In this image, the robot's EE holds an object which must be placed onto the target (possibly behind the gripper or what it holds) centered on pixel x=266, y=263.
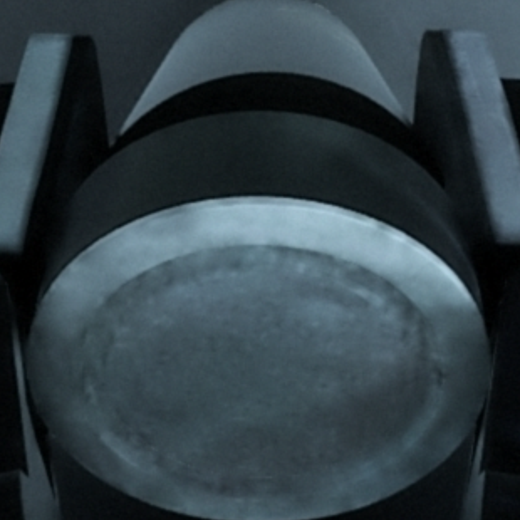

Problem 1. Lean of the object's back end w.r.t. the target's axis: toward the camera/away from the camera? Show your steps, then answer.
Leading end at (261, 288)
10 mm back along its center line: (258, 363)
If it were straight, that would be at (259, 328)
The difference has a component of 37.2 px away from the camera
At about 10.27 px/mm, that's 37.2 / 10.27 = 3.6 mm
Its back end leans asin(3.6 / 10) = 21° that way, so its leading end points toward the camera
Answer: Away
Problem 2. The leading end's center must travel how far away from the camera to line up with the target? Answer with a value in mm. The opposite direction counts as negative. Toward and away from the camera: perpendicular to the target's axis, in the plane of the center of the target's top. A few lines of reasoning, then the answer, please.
Leading end at (261, 288), target at (266, 263)
Gap along the axis ≈ 7.9 mm
Pushed straight on, it lands at (262, 261)
Its miss has a component of 1.0 px toward the camera
Scale that way ≈ 9.02 px/mm
Offset = 1.0 / 9.02 = 0.1 mm
Answer: 0.1
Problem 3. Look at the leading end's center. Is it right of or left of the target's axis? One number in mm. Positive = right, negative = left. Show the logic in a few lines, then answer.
Leading end at (261, 288), target at (266, 263)
Gap along the axis ≈ 7.9 mm
Pushed straight on, it lands at (262, 261)
Its miss has a component of 3.9 px left
Scale that way ≈ 9.56 px/mm
Offset = 3.9 / 9.56 = 0.4 mm
Answer: -0.4
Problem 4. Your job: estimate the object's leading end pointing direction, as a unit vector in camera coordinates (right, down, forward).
[0.00, -0.65, 0.76]
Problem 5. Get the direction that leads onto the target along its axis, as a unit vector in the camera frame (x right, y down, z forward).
[-0.01, -0.33, 0.94]
